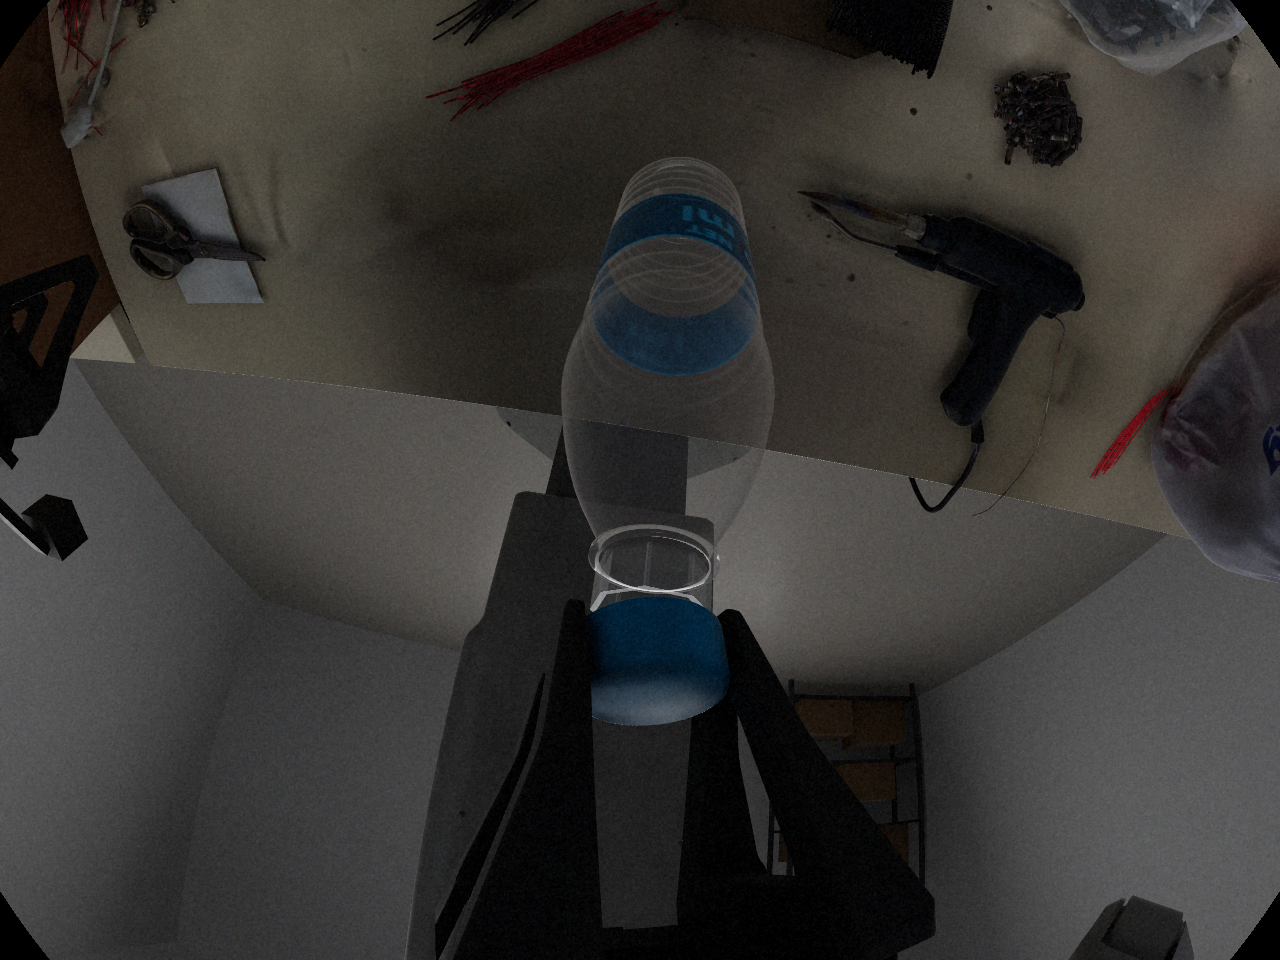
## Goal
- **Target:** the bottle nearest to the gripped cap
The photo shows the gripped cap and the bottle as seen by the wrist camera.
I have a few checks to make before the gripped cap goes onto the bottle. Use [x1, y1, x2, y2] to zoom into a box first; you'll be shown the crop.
[490, 510, 750, 770]
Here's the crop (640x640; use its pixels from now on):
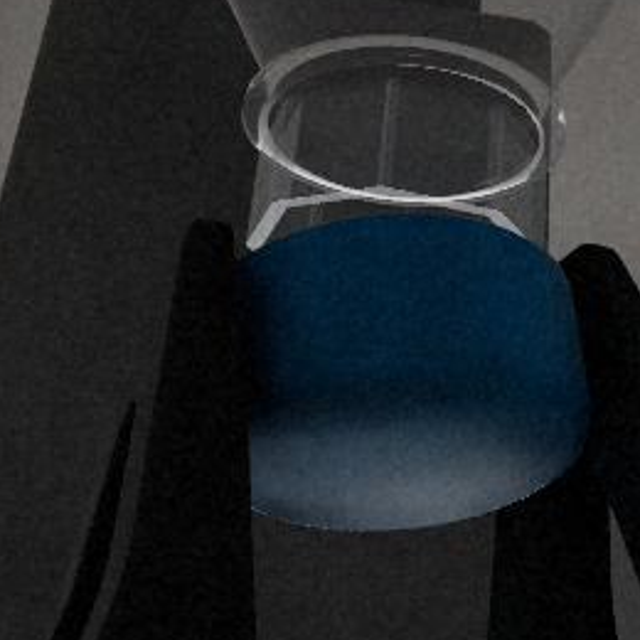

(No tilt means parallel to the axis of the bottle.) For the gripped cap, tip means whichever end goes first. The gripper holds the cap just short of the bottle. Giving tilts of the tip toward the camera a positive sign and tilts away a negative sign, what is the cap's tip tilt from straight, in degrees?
-11°

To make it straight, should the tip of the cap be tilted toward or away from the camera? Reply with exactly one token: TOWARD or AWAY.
TOWARD

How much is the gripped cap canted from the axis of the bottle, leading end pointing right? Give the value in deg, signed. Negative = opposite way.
-9

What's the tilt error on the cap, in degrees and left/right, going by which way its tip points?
9° left

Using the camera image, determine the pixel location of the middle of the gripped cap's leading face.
(385, 319)

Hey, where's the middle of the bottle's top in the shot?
(393, 252)

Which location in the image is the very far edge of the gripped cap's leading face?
(383, 405)

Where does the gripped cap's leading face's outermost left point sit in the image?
(199, 324)

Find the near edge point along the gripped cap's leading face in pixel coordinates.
(388, 209)

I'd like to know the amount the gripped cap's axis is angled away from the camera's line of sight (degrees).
58

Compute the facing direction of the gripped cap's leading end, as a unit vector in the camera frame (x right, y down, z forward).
[-0.07, -0.65, 0.75]

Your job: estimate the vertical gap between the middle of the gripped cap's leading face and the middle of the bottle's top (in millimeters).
6.8

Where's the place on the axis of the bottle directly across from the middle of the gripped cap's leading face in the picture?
(387, 322)

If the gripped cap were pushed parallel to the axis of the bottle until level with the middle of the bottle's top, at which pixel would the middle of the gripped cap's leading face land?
(392, 249)
